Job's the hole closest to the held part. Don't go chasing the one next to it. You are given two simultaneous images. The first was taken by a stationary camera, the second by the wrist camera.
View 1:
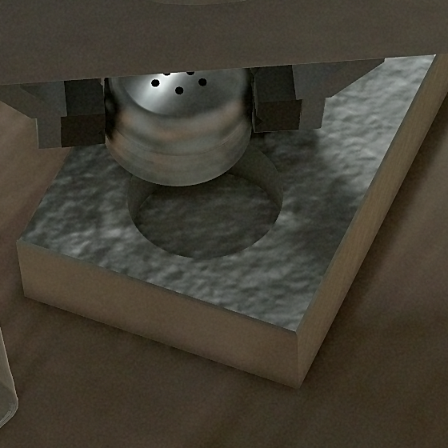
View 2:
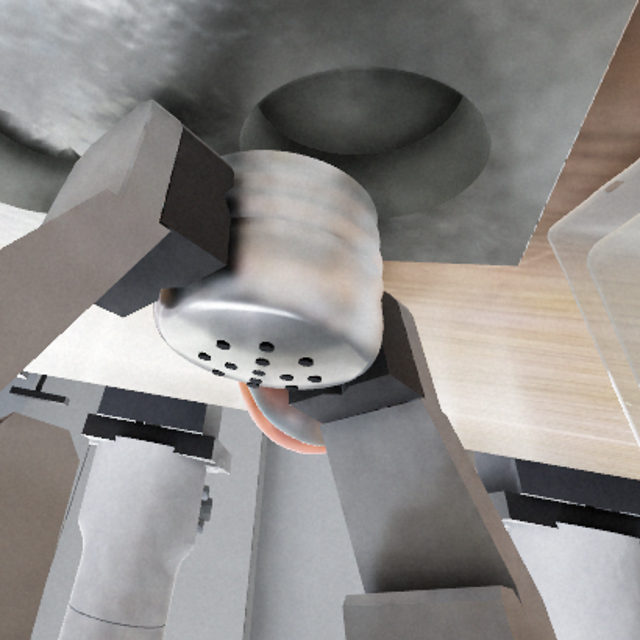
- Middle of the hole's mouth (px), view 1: (205, 195)
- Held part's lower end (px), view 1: (176, 124)
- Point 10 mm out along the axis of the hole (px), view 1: (203, 166)
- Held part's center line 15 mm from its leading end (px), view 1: (177, 83)
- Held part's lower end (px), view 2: (275, 218)
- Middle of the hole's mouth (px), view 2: (356, 157)
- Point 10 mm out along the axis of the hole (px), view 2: (360, 222)
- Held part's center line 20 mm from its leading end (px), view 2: (261, 350)
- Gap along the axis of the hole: 2.2 mm
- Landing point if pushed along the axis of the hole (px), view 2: (276, 206)
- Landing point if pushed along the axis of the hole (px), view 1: (177, 130)
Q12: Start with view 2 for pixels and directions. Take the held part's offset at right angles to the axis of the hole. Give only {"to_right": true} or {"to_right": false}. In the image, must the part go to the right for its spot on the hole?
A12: {"to_right": true}
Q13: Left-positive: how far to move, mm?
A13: -11.9 mm
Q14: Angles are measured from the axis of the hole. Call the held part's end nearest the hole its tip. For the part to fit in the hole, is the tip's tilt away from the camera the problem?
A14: Yes
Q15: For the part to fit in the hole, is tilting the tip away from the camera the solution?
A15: No
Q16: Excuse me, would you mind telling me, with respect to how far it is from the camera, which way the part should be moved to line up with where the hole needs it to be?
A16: Nearer the camera
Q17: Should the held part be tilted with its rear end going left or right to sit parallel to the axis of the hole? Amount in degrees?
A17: Left, 0.7 degrees
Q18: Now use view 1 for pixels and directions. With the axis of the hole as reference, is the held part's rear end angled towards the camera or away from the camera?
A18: Towards
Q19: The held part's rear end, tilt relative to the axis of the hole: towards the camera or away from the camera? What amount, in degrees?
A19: Towards, 3.5 degrees
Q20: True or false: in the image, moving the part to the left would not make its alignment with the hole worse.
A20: False
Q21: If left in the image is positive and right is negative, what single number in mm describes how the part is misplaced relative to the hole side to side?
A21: +5.0 mm
